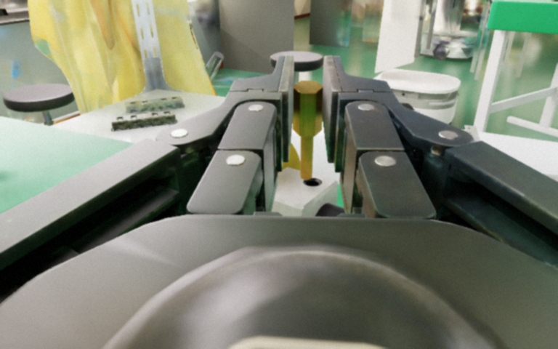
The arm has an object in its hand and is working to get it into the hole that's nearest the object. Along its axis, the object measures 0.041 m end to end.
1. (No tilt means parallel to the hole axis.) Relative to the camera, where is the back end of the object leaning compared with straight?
Toward the camera
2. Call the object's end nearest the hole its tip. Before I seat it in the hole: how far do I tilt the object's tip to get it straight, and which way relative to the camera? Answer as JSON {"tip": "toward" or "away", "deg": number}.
{"tip": "toward", "deg": 10.9}
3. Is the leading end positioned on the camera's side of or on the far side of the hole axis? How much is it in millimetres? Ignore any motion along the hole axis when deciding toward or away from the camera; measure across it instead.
2.7 mm to the camera's side
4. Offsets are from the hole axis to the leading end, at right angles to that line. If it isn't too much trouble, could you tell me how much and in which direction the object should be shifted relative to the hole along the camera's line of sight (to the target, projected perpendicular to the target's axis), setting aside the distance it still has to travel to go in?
2.7 mm away from the camera
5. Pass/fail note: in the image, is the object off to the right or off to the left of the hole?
Off to the left
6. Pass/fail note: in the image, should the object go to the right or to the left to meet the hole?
To the right
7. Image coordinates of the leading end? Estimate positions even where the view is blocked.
[306, 177]
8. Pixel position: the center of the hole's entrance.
[312, 182]
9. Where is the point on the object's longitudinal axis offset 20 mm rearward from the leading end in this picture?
[307, 136]
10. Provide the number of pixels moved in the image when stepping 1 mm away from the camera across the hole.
1.1
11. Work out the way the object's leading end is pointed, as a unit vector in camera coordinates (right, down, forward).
[0.02, 0.80, 0.60]
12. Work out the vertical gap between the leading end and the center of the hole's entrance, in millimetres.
3.4
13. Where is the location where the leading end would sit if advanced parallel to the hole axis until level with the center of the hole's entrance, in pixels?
[305, 184]
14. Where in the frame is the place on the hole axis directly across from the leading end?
[312, 174]
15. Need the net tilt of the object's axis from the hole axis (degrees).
10.9
